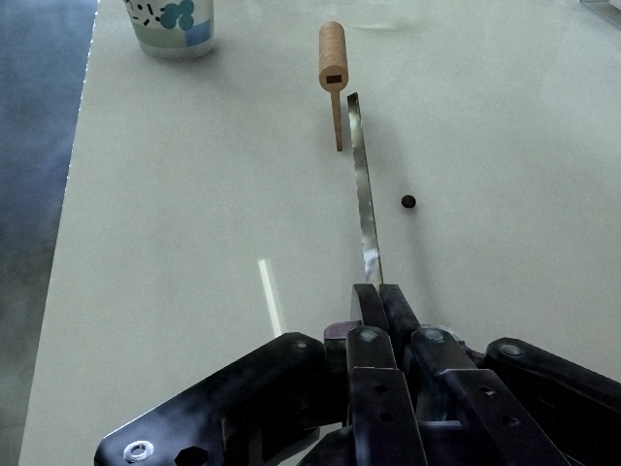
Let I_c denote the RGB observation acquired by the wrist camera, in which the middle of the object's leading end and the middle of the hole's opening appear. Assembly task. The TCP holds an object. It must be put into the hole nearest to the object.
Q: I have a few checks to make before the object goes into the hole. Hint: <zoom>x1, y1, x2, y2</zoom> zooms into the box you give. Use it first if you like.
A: <zoom>290, 50, 390, 150</zoom>
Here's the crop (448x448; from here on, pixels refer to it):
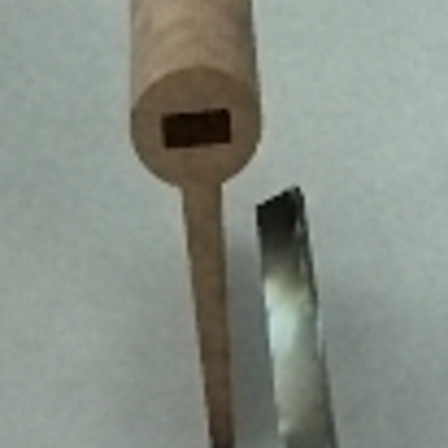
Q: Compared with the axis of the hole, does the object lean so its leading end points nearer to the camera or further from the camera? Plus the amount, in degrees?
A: 0 deg
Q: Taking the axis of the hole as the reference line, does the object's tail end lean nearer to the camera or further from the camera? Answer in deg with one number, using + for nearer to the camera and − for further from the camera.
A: 0
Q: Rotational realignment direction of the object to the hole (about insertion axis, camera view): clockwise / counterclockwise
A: clockwise
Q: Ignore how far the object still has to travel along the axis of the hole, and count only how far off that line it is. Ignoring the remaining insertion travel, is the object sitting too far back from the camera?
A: Yes.
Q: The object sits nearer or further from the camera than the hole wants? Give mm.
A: Further, 7 mm.
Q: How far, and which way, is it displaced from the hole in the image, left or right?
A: 10 mm right
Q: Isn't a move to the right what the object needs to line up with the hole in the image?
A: No
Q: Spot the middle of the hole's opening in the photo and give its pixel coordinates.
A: [196, 129]
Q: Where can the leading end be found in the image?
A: [279, 201]
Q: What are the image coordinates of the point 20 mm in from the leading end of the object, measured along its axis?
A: [289, 288]
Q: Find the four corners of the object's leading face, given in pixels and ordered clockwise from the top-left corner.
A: [254, 207], [296, 183], [304, 196], [262, 219]
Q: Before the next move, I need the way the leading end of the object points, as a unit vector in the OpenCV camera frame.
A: [0.00, -0.72, 0.69]
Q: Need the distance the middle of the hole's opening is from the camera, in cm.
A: 27.7 cm
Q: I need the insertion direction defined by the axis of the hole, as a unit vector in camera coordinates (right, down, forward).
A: [0.01, -0.72, 0.69]
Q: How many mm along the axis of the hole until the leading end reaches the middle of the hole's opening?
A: 7 mm
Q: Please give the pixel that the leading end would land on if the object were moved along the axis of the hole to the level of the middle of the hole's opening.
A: [276, 172]
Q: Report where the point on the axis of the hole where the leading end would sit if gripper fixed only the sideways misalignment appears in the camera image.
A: [197, 158]
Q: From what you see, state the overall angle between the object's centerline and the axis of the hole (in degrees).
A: 1
